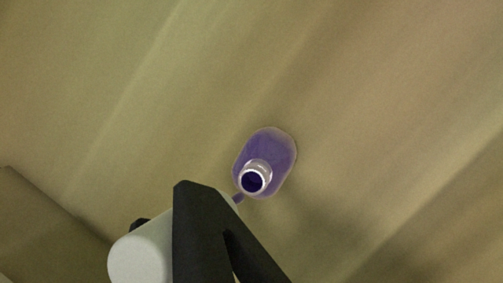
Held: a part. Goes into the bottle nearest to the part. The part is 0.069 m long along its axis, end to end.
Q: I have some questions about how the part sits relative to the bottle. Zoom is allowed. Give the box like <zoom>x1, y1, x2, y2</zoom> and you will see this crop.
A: <zoom>200, 140, 300, 240</zoom>
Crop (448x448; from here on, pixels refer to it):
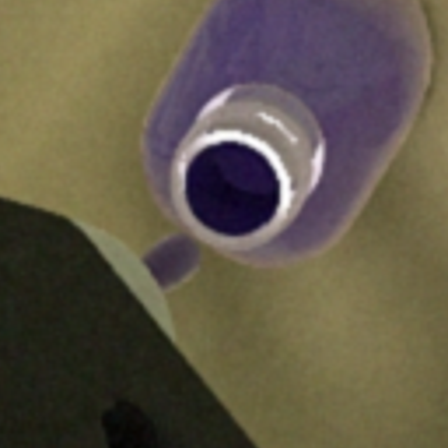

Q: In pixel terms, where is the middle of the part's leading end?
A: x=184, y=252

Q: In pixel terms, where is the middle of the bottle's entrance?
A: x=231, y=189

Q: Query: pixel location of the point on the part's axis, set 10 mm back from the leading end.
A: x=144, y=280

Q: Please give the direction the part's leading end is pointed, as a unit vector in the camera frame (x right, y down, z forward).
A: [0.29, -0.07, 0.96]

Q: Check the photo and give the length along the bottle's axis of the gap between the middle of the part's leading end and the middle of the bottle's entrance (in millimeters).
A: 13.8 mm

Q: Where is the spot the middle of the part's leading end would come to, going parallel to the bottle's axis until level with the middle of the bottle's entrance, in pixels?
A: x=218, y=201

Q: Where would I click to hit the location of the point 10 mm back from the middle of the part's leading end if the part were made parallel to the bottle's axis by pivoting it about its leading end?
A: x=155, y=296

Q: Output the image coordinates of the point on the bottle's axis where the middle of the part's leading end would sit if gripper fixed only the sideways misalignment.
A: x=199, y=240

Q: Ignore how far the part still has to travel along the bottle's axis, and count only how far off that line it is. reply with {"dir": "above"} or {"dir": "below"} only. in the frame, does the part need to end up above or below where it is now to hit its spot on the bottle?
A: {"dir": "above"}

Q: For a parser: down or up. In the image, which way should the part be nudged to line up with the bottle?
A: up

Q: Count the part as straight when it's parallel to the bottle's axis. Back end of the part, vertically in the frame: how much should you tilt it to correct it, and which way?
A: 7°, down

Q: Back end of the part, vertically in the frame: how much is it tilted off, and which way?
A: 7°, up

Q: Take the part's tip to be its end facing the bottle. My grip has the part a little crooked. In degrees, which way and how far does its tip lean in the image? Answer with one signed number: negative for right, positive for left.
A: -5°

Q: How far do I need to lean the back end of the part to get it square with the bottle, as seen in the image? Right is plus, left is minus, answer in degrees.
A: 5°
